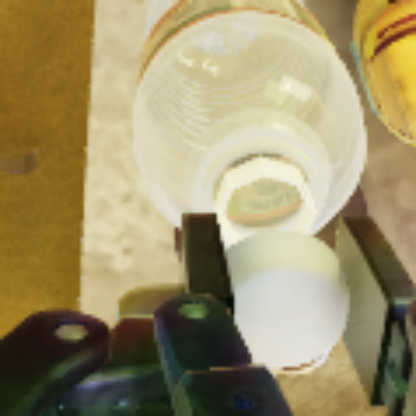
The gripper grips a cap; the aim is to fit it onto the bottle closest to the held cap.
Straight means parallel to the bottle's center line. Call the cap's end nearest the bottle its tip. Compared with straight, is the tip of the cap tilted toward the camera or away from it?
The tip is tilted 6° toward the camera.
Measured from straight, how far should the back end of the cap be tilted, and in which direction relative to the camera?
6°, toward the camera
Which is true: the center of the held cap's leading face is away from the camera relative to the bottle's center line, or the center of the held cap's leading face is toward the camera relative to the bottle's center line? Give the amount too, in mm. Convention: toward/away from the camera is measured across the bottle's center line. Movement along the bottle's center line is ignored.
Away, 4 mm
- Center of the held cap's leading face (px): (274, 286)
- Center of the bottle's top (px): (266, 216)
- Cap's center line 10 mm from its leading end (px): (281, 318)
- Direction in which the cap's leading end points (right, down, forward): [-0.02, -0.57, 0.82]
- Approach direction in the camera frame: [0.01, -0.49, 0.87]
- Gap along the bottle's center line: 23 mm
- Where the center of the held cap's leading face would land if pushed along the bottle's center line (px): (264, 231)
